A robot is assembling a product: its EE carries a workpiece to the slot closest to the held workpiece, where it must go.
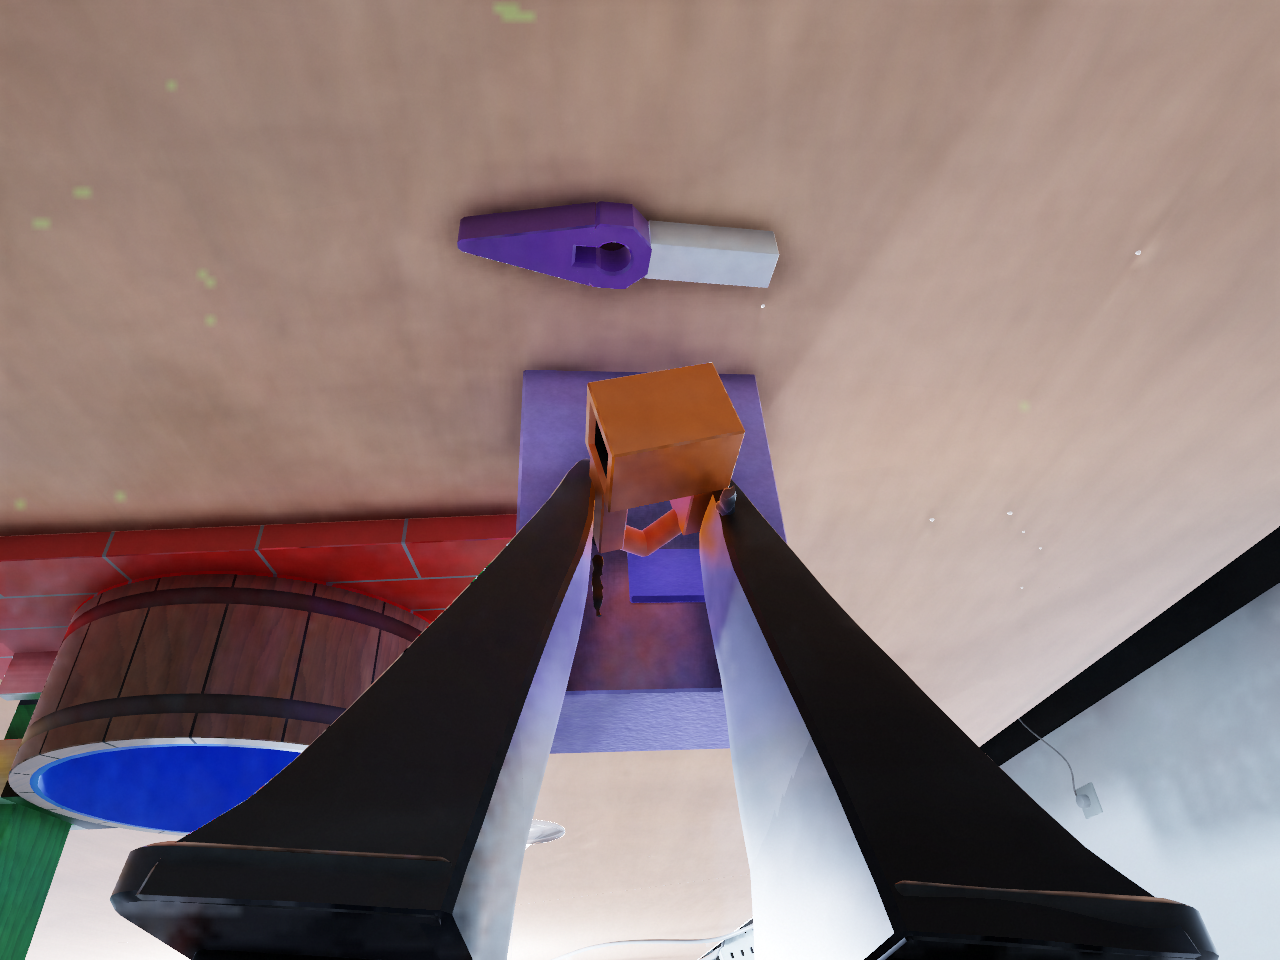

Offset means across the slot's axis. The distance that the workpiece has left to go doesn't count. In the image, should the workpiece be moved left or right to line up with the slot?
Right
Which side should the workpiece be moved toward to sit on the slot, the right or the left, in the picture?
right
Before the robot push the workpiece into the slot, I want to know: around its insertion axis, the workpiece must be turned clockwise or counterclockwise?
Clockwise
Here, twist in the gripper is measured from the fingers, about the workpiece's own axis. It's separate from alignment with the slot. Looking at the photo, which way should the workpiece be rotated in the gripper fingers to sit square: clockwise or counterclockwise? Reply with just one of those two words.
clockwise
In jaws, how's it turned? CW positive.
-18.7°
